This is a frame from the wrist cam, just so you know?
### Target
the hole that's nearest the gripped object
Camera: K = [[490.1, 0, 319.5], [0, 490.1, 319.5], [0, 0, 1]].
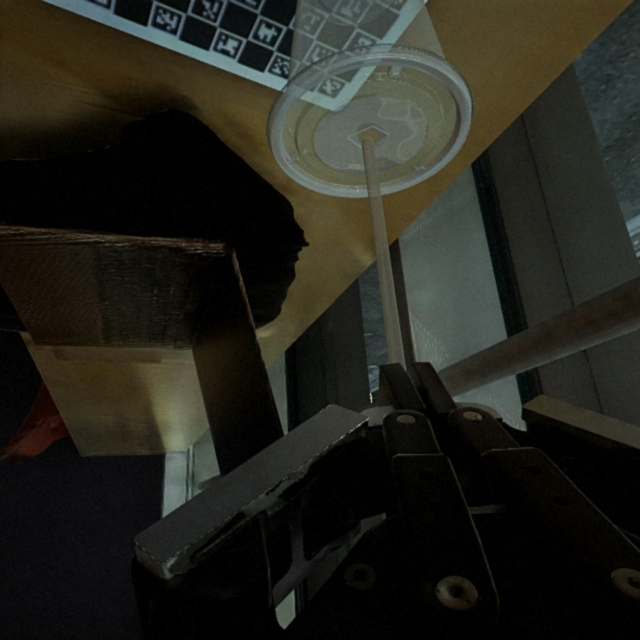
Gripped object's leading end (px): (367, 141)
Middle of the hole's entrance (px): (366, 139)
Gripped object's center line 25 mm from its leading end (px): (372, 176)
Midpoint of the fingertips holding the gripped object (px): (403, 389)
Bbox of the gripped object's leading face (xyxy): [361, 136, 373, 146]
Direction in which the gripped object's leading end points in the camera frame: [-0.04, -0.85, 0.52]
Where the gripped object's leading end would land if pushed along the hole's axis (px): (367, 139)
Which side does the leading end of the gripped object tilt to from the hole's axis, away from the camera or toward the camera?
Away
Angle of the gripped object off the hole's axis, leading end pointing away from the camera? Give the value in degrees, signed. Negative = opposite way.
10
